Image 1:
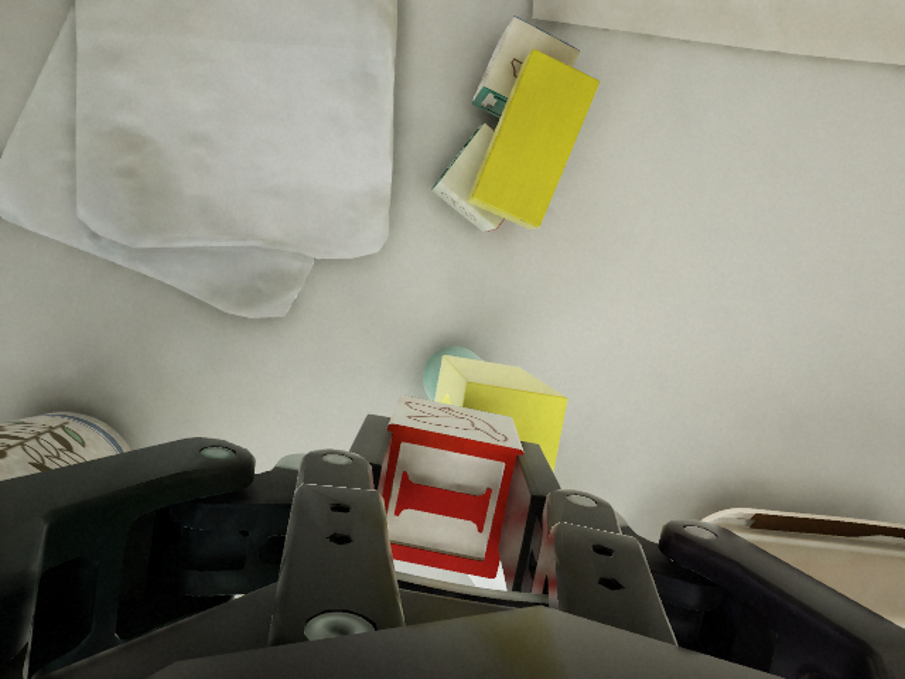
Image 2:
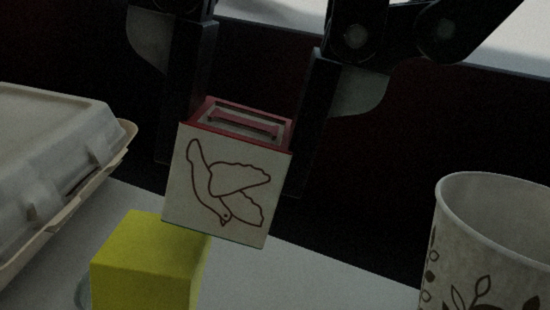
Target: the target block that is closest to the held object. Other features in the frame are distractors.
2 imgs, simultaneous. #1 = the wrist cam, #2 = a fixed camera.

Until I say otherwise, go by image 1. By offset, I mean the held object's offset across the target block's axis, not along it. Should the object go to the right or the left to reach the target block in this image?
The right

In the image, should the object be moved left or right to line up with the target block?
Right

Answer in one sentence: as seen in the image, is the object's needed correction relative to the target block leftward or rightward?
Its needed correction is rightward.

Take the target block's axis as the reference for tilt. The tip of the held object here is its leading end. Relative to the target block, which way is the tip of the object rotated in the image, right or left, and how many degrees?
Right, 8 degrees

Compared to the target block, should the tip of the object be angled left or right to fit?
Left.

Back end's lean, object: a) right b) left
b

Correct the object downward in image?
No

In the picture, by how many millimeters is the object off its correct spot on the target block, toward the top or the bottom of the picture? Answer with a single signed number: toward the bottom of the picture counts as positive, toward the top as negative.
+1.7 mm

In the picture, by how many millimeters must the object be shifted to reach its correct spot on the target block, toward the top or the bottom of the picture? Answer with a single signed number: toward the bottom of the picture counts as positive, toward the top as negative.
-1.7 mm
